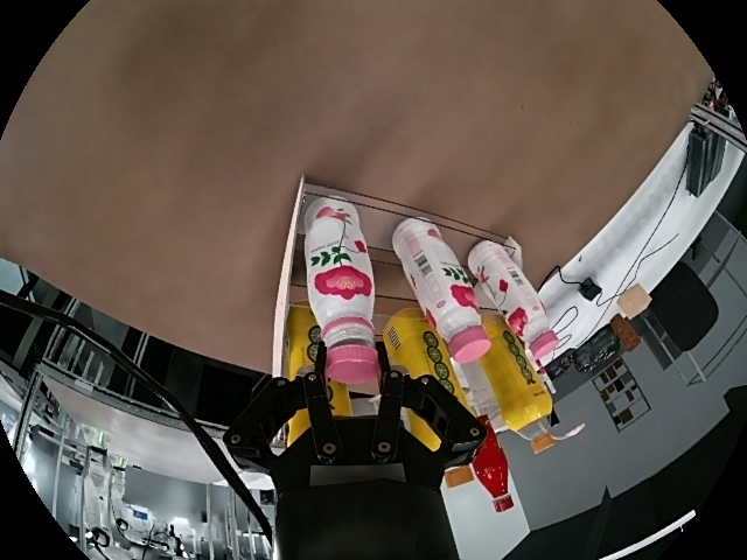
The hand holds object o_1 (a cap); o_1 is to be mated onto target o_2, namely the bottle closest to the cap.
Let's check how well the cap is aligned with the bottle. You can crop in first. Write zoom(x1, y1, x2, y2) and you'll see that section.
zoom(300, 300, 420, 420)
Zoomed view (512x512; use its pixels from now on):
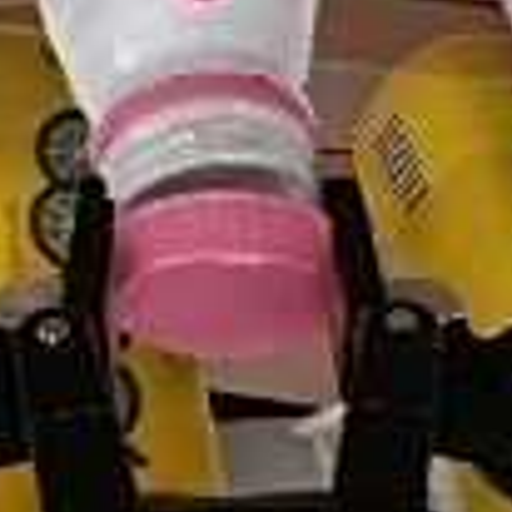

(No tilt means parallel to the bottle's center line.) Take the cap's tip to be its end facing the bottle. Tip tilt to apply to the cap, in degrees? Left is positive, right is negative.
+7°

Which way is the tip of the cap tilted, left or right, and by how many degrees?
Right, 7 degrees

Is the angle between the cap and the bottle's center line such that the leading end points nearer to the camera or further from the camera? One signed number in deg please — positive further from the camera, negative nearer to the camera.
-1

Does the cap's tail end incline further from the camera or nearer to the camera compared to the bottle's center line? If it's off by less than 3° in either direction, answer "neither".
neither

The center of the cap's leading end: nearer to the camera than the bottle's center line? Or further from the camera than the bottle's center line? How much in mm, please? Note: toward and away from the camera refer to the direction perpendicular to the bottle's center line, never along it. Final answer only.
further, 4 mm

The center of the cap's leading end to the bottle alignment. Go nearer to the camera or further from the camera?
nearer

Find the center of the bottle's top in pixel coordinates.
(214, 215)

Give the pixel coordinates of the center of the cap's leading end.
(223, 252)

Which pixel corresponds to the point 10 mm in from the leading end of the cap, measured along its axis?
(224, 302)

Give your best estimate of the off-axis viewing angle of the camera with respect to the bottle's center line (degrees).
58°

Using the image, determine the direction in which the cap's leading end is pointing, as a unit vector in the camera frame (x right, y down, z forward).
[-0.07, -0.70, 0.71]

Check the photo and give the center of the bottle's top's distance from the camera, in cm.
20.5 cm

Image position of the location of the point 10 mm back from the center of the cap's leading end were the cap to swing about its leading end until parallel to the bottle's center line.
(231, 301)

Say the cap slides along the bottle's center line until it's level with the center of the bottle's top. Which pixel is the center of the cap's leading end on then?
(218, 227)
